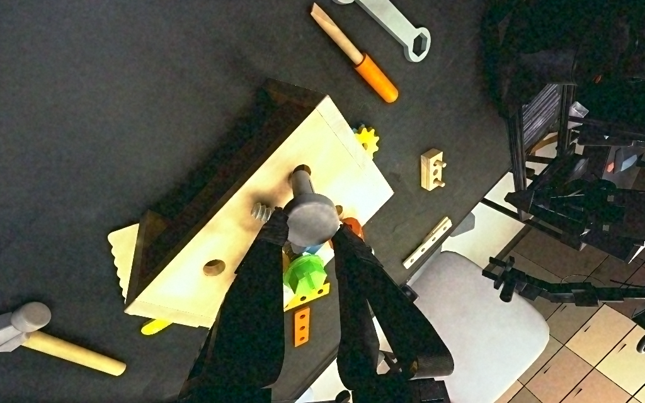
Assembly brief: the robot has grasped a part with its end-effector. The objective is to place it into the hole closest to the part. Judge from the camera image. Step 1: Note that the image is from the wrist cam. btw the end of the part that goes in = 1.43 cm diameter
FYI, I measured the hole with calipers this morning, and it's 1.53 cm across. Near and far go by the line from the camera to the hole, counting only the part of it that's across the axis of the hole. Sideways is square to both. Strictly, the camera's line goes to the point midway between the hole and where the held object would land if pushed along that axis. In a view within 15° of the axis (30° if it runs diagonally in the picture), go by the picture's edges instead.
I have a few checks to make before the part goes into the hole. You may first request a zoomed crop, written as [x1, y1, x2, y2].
[250, 130, 350, 230]
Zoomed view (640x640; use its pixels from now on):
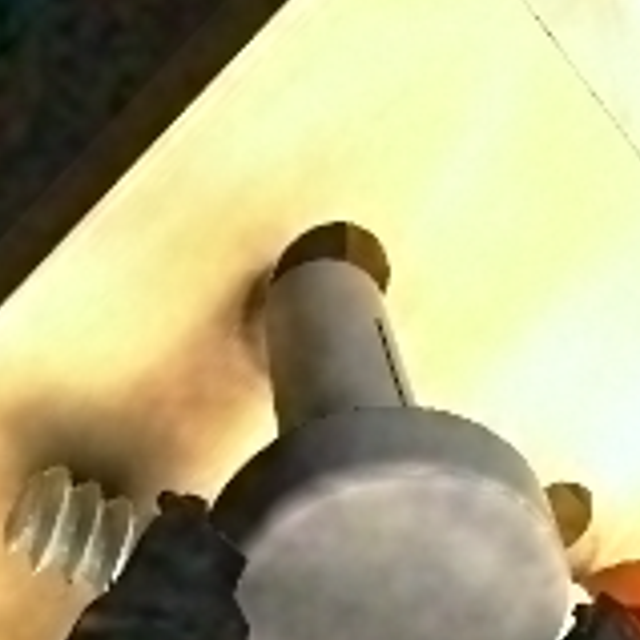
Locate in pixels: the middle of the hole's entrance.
[330, 283]
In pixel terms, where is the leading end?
[323, 312]
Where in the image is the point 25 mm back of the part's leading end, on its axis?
[350, 432]
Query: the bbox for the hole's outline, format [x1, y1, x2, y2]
[269, 222, 389, 342]
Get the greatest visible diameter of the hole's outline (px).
129
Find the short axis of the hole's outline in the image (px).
109
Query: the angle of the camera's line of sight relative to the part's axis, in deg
30
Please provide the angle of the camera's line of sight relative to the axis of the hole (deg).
34
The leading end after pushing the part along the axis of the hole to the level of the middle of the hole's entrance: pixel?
[302, 292]
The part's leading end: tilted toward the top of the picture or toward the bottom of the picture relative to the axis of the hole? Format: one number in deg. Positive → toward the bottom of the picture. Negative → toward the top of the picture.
-16
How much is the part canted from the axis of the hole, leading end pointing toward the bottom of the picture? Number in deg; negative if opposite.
-16
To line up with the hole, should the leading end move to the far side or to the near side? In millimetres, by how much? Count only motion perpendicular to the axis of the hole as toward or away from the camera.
2.0 mm to the far side
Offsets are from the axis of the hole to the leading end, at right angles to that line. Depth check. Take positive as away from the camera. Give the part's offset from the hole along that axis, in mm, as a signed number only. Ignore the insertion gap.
-2.0
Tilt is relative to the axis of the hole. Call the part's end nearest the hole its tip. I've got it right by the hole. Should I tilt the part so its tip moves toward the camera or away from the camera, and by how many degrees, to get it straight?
Tip toward the camera, 9°
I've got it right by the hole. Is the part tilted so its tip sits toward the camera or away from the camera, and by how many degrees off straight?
Tip away from the camera, 9°
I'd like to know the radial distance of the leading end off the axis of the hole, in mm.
3.6
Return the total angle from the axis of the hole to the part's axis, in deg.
18
